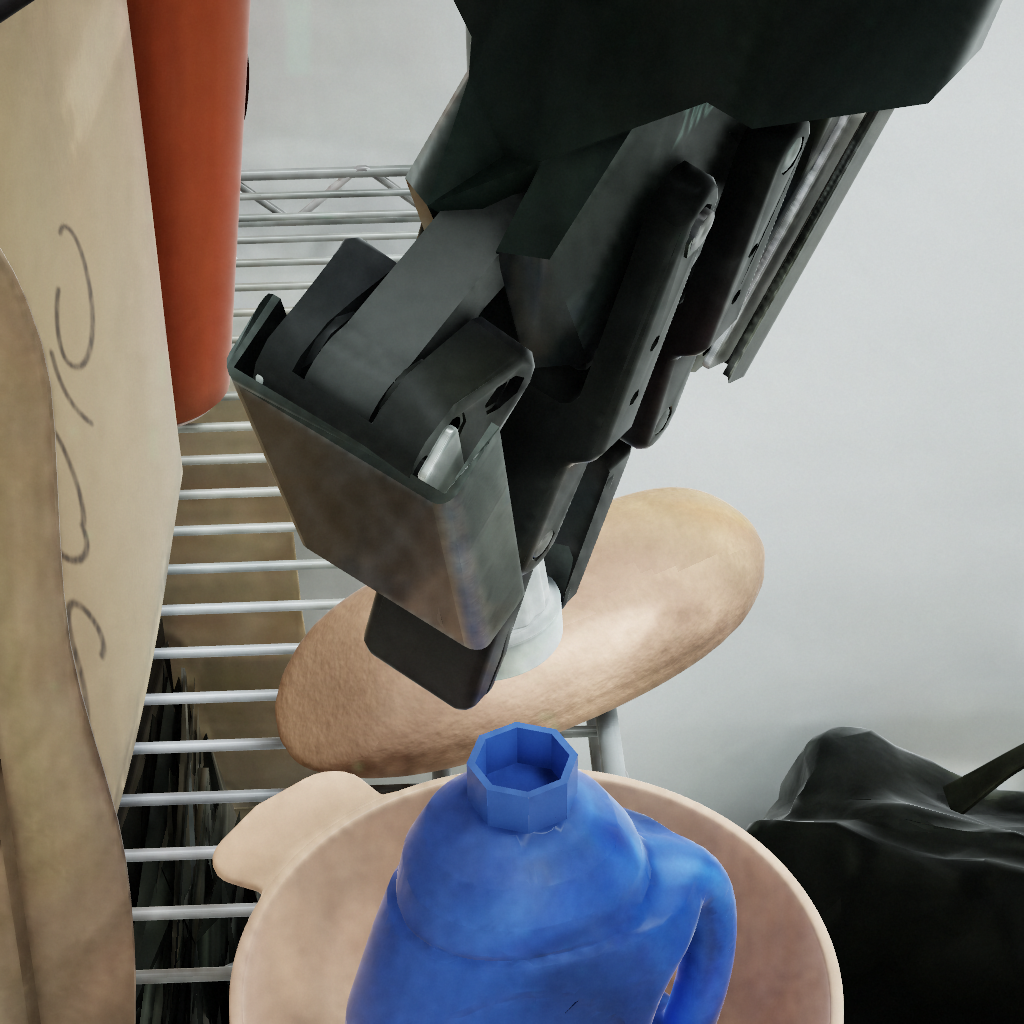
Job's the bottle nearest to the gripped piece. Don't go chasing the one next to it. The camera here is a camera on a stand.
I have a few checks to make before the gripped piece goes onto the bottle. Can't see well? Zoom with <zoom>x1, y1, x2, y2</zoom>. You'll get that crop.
<zoom>290, 550, 640, 900</zoom>
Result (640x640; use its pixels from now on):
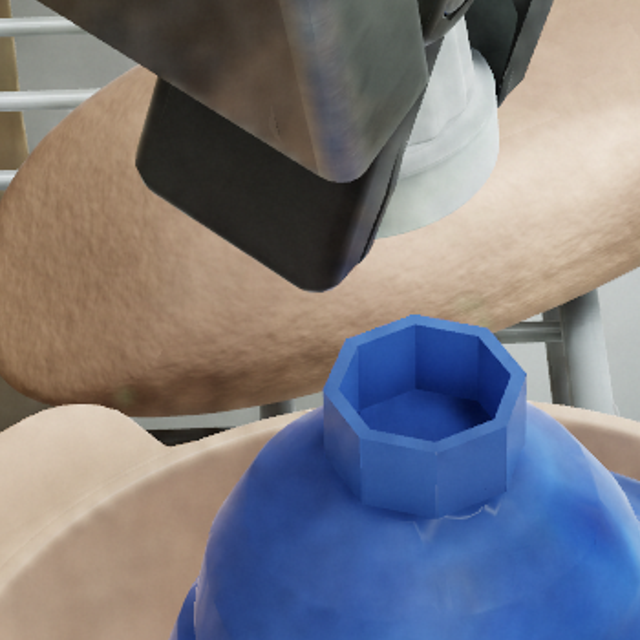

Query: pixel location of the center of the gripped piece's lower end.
(368, 155)

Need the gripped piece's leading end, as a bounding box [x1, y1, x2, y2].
[237, 72, 499, 244]

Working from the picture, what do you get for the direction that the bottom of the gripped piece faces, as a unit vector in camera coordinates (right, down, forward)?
[0.12, 0.81, 0.58]

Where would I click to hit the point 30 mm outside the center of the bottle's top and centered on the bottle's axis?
(423, 135)

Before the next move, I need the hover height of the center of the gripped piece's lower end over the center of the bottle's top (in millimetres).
27.8

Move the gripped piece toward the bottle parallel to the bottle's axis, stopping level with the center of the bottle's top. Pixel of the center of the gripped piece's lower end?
(373, 382)

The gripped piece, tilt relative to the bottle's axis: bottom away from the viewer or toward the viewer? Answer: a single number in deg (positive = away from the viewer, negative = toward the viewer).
1

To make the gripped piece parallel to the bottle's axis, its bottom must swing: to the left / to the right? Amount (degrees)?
6° left

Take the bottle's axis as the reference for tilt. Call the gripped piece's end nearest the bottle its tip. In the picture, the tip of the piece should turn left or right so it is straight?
left

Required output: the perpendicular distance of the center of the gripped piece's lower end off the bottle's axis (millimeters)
5.1
